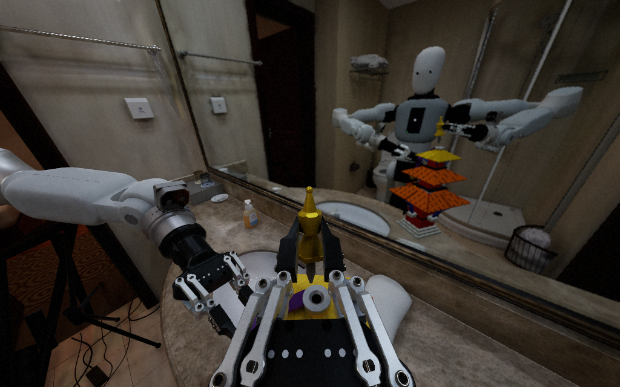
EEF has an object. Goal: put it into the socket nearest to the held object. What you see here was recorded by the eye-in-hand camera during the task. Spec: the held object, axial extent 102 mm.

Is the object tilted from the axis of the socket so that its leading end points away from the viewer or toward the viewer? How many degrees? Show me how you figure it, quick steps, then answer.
Leading end at (310, 282)
50 mm back along its center line: (310, 238)
If it were straight, that would be at (308, 245)
The difference has a component of 8.3 px away from the viewer
At about 0.72 px/mm, that's 8.3 / 0.72 = 11.5 mm
Its back end leans asin(11.5 / 50) = 13° that way, so its leading end points toward the viewer
=> Toward, 13°

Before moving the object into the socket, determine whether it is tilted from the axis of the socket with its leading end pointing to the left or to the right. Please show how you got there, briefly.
Leading end at (310, 282)
50 mm back along its center line: (310, 238)
If it were straight, that would be at (308, 245)
The difference has a component of 1.4 px to the right
At about 1.05 px/mm, that's 1.4 / 1.05 = 1.3 mm
Its back end leans asin(1.3 / 50) = 1° that way, so its leading end points to the left
=> Left

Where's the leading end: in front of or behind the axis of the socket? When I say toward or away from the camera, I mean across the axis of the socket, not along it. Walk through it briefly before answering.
Leading end at (310, 282), socket at (316, 297)
Gap along the axis ≈ 15.5 mm
Pushed straight in, it lands at (311, 291)
Its miss has a component of 5.6 px away from the viewer
Scale that way ≈ 0.88 px/mm
Offset = 5.6 / 0.88 = 6.4 mm
=> Behind

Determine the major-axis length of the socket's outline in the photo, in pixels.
14 px

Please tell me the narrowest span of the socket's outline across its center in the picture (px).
13 px

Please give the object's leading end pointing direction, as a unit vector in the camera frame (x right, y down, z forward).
[0.02, 0.97, 0.23]

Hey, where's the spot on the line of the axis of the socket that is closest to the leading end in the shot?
(316, 287)
